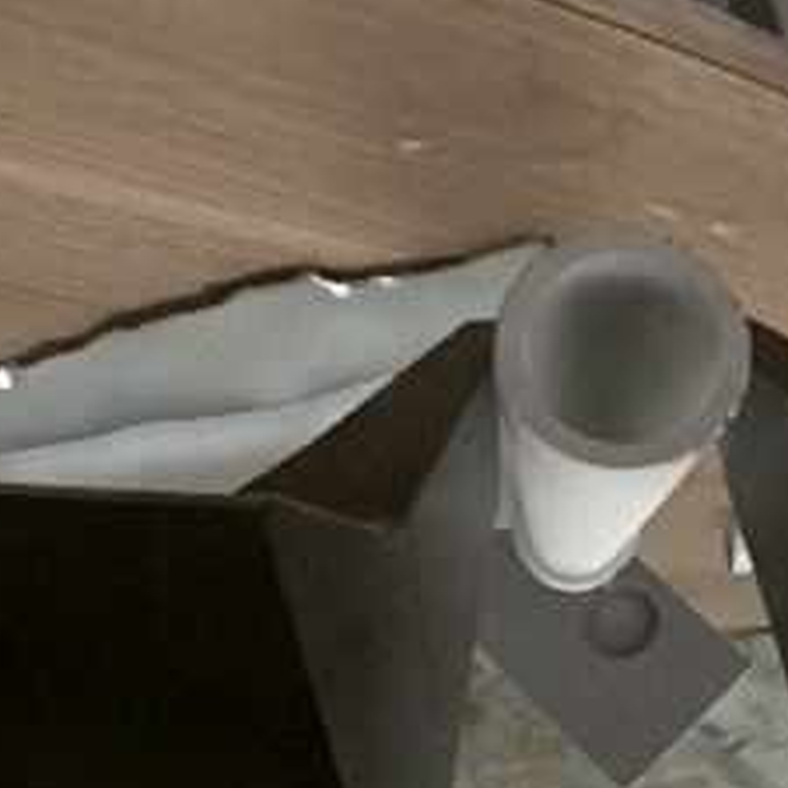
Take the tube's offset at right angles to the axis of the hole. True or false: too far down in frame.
False
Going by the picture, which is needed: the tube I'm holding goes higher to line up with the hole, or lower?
lower
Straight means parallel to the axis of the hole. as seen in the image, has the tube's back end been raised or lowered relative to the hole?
it's been lowered.
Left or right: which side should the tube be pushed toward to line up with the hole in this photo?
right
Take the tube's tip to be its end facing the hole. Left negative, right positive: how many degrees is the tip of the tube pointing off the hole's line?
-6°
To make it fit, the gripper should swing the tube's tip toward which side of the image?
Right
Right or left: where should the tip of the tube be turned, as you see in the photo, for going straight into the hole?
right
